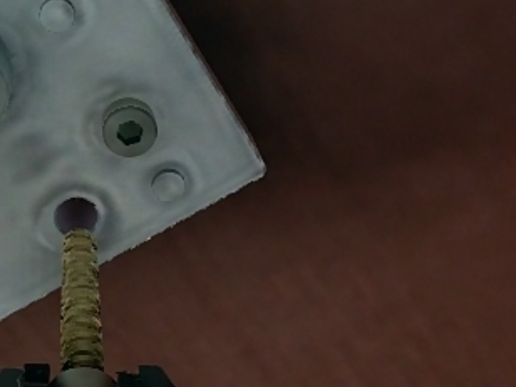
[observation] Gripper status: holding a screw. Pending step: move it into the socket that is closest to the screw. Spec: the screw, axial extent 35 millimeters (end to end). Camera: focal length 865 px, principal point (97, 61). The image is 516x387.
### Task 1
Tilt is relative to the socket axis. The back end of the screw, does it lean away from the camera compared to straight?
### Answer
Yes
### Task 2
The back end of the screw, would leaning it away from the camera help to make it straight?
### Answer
No
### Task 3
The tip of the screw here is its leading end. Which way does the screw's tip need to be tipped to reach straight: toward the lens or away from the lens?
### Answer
Away from the lens, by 4°.
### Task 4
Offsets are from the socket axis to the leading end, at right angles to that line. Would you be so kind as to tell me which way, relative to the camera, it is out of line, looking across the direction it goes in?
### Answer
Toward the camera
